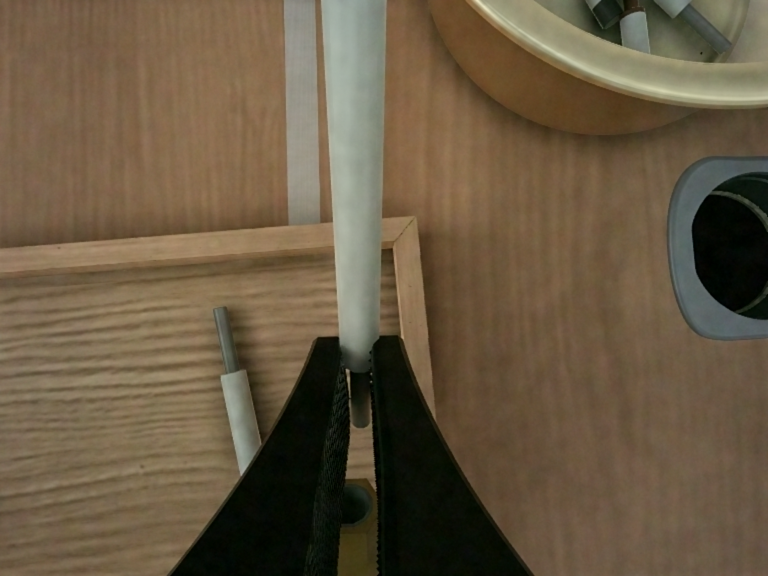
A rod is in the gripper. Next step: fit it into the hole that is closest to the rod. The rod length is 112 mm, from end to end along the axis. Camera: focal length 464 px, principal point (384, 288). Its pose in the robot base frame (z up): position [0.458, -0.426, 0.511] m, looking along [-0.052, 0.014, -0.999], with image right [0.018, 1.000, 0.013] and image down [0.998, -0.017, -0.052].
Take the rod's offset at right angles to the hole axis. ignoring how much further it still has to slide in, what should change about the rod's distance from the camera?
make it closer
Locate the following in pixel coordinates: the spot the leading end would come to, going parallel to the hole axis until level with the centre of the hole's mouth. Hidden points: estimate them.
(363, 470)
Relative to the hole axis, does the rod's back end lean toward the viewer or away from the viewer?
Toward
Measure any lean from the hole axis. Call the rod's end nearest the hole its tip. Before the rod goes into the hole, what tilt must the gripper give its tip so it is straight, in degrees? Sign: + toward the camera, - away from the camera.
+9.5°
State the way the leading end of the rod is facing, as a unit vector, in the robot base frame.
[0.74, -0.03, -0.67]
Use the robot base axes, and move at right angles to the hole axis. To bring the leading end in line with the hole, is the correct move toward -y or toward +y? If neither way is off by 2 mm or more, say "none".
-y
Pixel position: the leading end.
(360, 420)
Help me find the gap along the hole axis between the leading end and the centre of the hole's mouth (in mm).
17.7
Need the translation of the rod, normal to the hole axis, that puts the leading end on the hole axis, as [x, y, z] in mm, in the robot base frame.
[5.3, -3.3, 8.3]
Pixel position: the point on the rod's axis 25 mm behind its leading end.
(359, 349)
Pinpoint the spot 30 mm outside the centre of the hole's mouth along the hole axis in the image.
(342, 413)
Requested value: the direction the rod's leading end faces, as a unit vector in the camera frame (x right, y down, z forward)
[-0.02, 0.78, 0.63]
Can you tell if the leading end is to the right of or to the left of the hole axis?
Right
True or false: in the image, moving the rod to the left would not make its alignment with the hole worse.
True
